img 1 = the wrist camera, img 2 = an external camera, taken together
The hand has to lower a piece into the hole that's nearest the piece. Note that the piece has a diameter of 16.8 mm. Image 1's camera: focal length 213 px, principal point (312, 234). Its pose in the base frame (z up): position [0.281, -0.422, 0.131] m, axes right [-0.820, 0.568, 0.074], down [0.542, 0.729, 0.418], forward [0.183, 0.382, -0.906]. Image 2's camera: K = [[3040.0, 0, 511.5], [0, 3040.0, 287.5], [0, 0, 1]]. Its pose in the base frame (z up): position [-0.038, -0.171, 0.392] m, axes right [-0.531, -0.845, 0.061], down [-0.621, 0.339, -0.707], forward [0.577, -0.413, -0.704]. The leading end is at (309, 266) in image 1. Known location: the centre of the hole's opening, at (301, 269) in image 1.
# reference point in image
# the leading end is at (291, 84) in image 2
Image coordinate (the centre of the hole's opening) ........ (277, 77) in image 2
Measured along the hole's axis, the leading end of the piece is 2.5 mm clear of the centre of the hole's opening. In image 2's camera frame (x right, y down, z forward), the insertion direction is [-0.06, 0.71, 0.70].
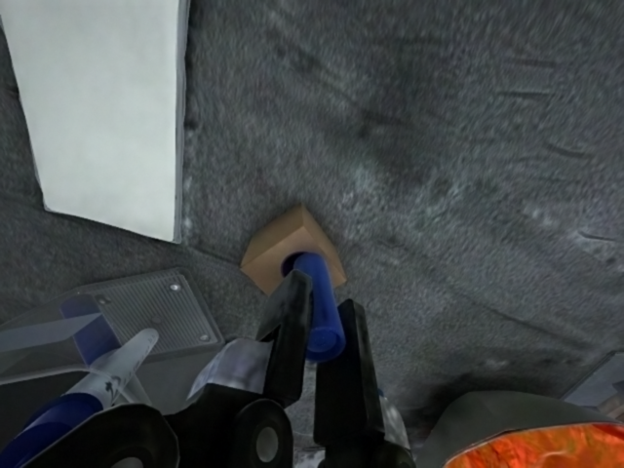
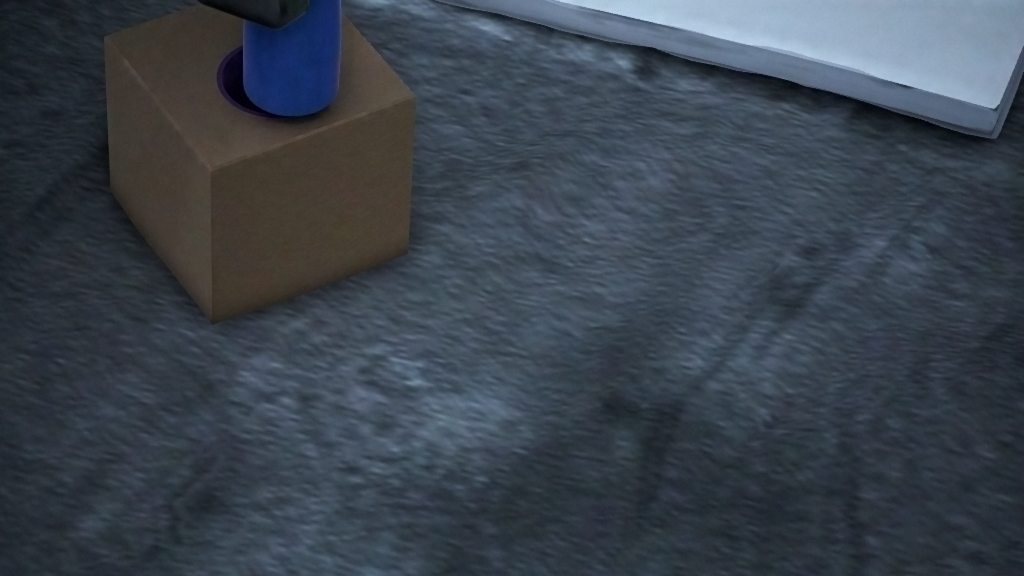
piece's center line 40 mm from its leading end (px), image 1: (319, 333)
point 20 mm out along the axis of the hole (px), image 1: (302, 295)
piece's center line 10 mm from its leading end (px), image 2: (292, 41)
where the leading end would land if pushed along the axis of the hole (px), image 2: (291, 95)
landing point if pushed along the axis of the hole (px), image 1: (309, 264)
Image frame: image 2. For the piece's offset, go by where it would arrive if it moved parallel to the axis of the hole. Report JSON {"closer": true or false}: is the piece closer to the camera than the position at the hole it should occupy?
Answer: {"closer": true}
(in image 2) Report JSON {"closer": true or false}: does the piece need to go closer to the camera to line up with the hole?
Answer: {"closer": false}
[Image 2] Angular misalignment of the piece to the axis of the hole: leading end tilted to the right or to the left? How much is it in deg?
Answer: left, 0.4°
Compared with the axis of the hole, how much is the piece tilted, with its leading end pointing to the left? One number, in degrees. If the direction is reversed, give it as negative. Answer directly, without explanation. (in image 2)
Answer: 0.4
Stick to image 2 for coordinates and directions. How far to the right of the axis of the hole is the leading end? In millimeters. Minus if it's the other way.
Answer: 2
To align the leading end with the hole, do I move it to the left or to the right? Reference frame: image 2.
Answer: left
